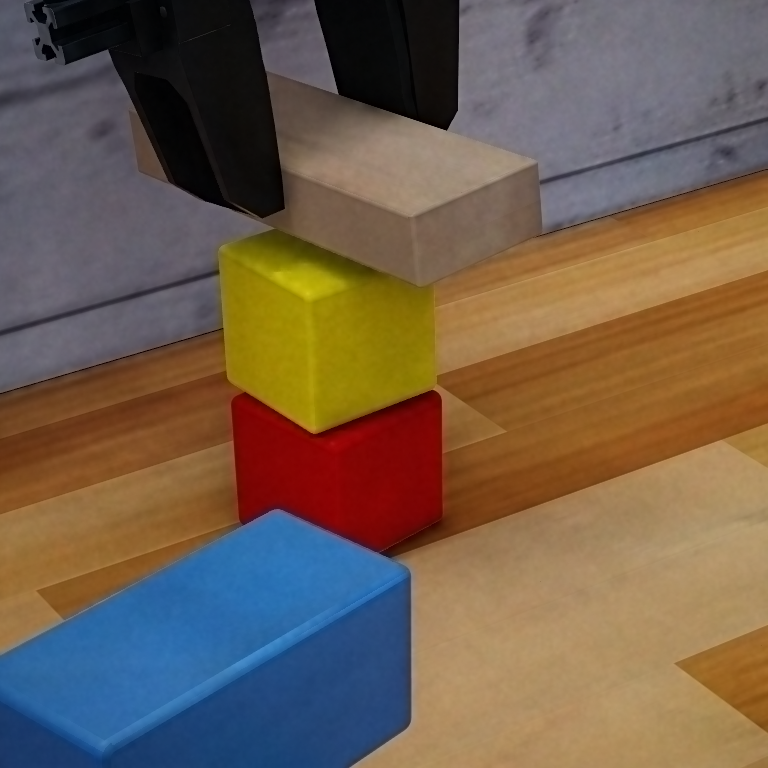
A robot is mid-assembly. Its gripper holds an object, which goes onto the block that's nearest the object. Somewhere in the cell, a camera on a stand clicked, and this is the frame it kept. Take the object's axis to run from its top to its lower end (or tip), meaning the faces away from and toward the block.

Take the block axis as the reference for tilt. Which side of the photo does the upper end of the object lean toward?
The left.
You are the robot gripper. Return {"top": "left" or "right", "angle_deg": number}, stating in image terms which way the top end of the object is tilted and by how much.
{"top": "left", "angle_deg": 5}
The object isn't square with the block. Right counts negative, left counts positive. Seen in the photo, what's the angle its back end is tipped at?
5°
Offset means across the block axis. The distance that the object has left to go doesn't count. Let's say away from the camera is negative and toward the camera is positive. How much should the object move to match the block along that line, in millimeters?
+8.6 mm
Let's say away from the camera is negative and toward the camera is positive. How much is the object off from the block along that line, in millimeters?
-8.6 mm
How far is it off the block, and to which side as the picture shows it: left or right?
1.3 mm to the right
